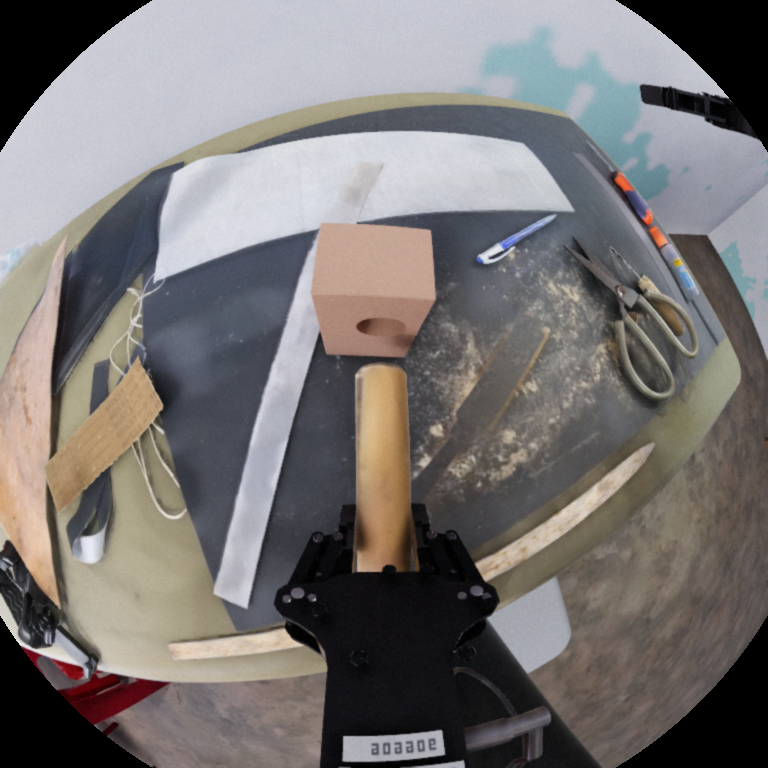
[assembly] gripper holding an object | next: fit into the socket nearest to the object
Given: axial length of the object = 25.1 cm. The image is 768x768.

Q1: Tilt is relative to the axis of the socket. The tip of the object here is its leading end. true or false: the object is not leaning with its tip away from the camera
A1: false
